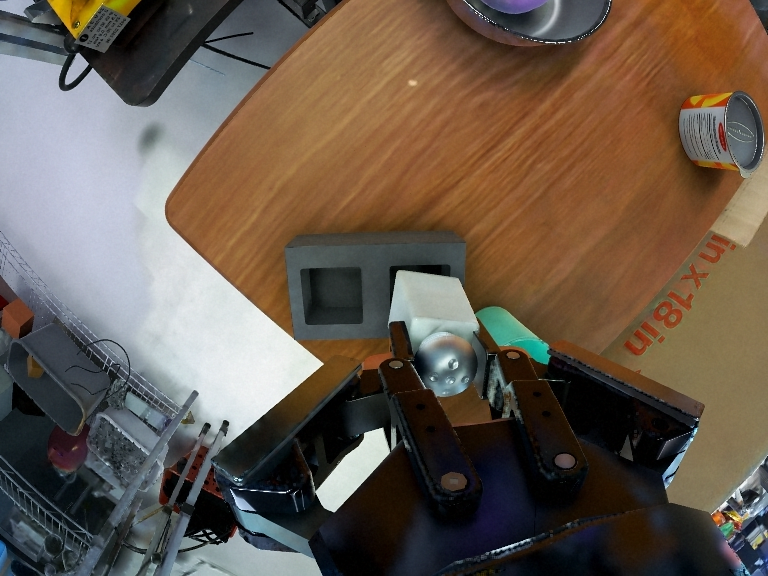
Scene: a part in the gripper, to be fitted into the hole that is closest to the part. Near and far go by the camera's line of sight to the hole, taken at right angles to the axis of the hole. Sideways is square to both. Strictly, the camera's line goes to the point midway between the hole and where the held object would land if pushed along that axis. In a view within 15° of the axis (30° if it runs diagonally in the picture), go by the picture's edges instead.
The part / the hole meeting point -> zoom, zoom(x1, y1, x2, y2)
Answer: zoom(350, 210, 530, 390)
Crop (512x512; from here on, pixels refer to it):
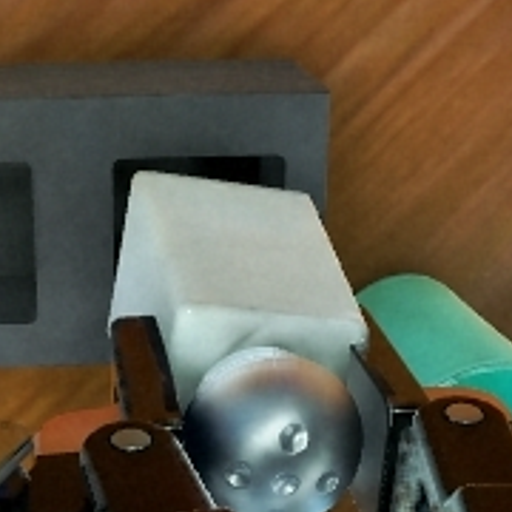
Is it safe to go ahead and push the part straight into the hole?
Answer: Not yet. Twist the part 10° anticlockwise, as seen from its back end. Then slide it straight in.
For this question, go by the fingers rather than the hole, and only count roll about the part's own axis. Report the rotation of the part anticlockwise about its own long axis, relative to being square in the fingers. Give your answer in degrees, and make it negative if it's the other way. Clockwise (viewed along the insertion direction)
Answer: -10
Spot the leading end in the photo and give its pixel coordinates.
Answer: (207, 265)
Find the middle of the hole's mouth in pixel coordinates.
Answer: (199, 239)
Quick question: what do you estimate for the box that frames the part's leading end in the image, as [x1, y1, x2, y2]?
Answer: [105, 167, 311, 354]
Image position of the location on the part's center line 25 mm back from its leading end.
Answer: (226, 316)
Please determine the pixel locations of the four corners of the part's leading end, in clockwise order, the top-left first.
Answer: (133, 167), (311, 192), (275, 354), (105, 335)
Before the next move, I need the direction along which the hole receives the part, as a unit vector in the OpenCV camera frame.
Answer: [-0.03, -0.32, 0.95]
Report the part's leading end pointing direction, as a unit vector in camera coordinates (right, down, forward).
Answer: [-0.03, -0.32, 0.95]
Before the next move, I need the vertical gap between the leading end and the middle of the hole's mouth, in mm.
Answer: 15.5
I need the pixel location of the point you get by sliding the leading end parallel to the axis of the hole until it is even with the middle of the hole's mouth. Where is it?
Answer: (198, 238)
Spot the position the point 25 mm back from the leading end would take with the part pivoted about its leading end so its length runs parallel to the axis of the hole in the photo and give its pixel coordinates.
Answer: (225, 316)
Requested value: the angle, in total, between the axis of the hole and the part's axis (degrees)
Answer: 0
